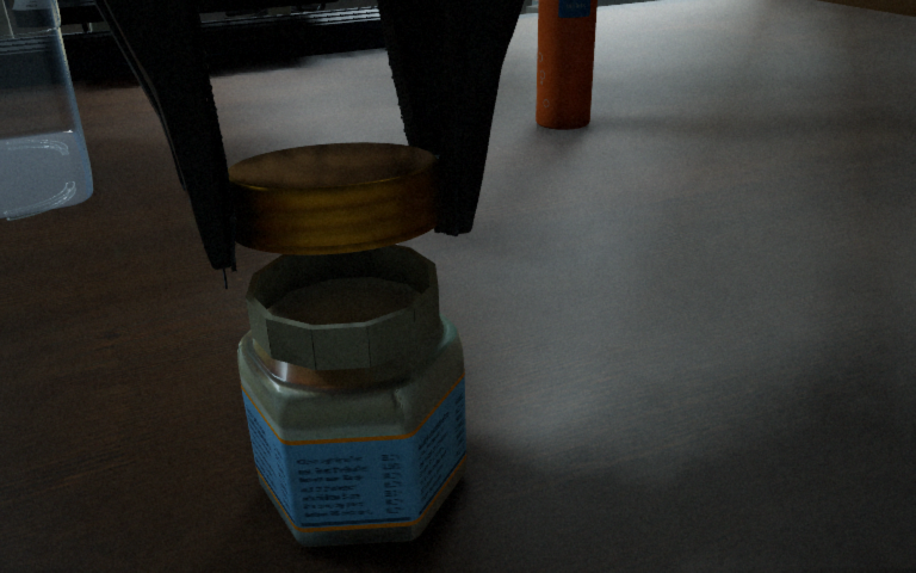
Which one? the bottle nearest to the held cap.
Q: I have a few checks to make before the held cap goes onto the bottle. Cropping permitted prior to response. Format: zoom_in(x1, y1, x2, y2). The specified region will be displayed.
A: zoom_in(180, 100, 540, 460)
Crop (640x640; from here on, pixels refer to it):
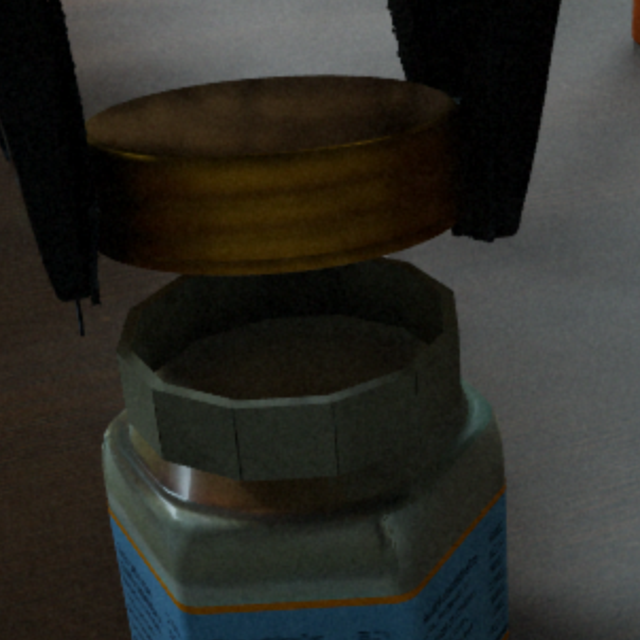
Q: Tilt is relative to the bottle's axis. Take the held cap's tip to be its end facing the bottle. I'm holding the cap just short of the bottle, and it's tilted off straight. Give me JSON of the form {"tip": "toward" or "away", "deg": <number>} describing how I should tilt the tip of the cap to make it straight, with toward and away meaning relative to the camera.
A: {"tip": "away", "deg": 6.8}
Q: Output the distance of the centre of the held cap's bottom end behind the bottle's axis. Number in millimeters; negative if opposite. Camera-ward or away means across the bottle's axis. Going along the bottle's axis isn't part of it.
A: 11.6
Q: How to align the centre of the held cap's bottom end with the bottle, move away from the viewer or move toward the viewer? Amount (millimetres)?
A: 11.6 mm toward
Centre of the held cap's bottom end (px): (280, 215)
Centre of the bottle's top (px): (290, 320)
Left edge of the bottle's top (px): (117, 337)
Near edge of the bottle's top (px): (299, 406)
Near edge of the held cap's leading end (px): (286, 275)
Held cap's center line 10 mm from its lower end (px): (271, 123)
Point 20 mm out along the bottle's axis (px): (272, 136)
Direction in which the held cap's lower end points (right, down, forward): [0.04, 0.93, 0.36]
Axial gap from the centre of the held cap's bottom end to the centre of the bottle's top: 6.9 mm
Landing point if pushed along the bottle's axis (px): (286, 272)
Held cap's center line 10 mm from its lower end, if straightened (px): (271, 127)
